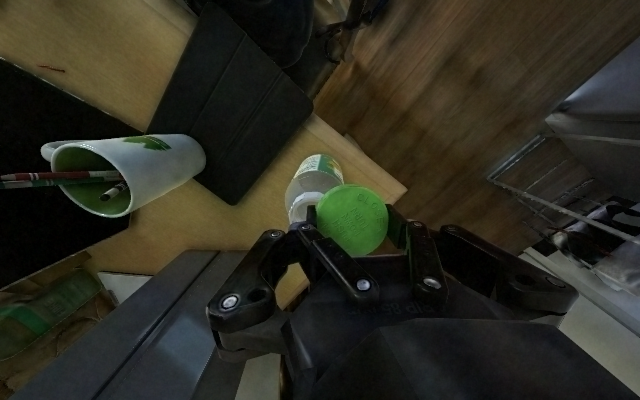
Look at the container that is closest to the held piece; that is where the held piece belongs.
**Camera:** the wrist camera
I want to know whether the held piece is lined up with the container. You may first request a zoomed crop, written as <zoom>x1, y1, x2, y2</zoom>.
<zoom>220, 90, 400, 270</zoom>
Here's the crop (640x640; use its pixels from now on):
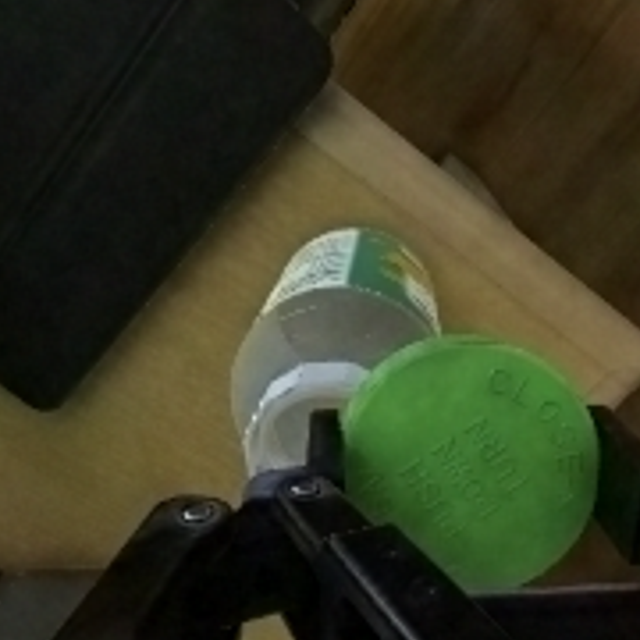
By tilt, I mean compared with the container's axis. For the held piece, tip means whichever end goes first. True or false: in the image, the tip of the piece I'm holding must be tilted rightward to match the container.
True
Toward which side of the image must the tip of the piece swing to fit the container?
Right
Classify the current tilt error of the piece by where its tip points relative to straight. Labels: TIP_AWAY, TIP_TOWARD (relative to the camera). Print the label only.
TIP_AWAY
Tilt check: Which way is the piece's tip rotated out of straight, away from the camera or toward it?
The tip is rotated 15° away from the camera.
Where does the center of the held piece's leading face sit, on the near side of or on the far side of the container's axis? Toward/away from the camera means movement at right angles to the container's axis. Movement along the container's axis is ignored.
Near side
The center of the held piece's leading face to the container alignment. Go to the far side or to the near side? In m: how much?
0.0224 m to the far side
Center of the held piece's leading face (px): (455, 453)
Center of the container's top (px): (328, 458)
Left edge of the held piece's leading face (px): (336, 451)
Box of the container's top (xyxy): [243, 381, 412, 527]
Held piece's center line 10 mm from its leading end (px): (463, 464)
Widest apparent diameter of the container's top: 171 px
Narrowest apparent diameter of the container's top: 146 px
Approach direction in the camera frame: [0.06, -0.42, 0.90]
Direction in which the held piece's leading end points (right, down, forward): [-0.04, -0.18, 0.98]
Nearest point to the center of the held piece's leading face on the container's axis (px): (316, 521)
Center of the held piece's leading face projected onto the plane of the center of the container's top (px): (447, 396)
